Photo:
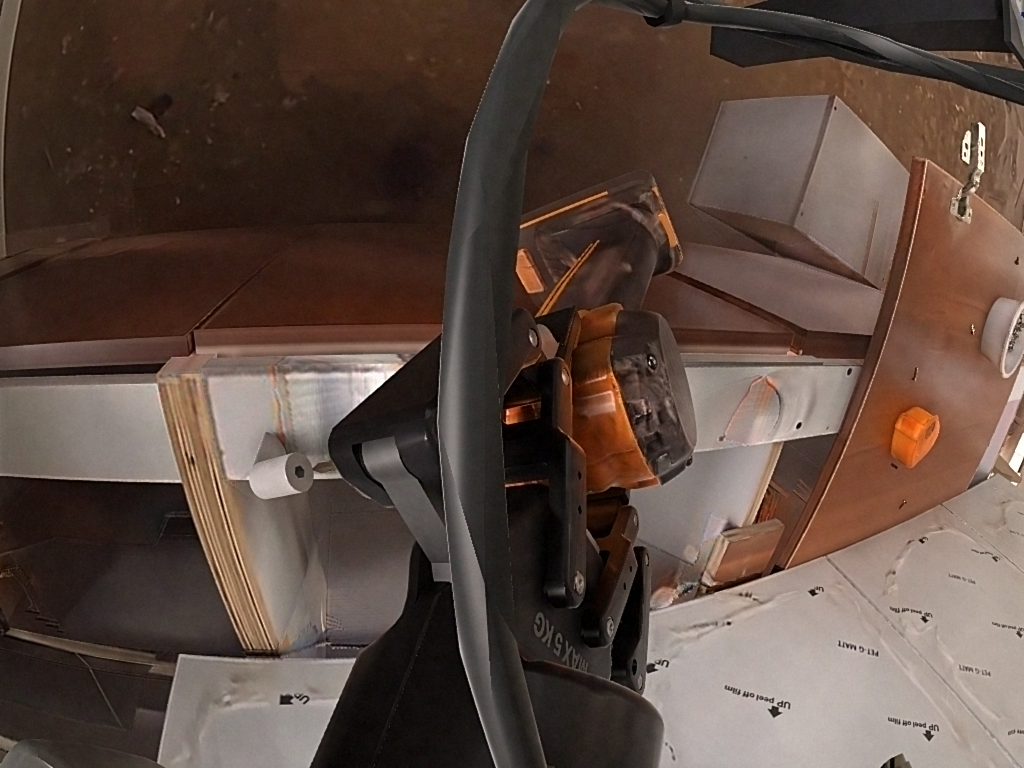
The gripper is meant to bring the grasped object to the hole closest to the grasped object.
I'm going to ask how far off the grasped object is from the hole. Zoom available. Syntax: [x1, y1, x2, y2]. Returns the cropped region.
[270, 430, 370, 530]
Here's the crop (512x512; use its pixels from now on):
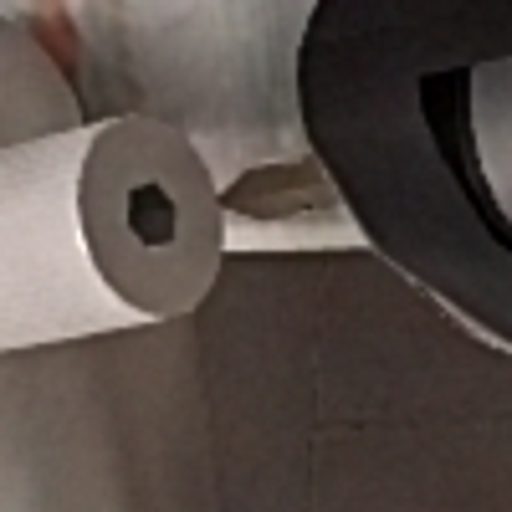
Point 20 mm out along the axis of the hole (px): (282,185)

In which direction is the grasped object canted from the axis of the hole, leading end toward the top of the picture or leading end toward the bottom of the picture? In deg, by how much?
Up, 1°
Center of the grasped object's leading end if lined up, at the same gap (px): (171,211)
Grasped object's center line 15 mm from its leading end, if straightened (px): (319,177)

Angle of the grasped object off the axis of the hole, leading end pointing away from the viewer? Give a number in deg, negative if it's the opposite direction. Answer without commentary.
7

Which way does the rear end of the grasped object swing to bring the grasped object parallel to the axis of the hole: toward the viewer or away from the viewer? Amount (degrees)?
Away, 7°

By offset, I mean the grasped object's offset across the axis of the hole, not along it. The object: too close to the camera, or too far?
Too far
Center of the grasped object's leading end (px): (222,200)
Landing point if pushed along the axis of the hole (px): (203,205)
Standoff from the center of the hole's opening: 3.0 mm
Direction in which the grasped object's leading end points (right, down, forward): [-0.86, 0.25, 0.44]
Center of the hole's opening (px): (152,215)
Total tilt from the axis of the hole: 7°
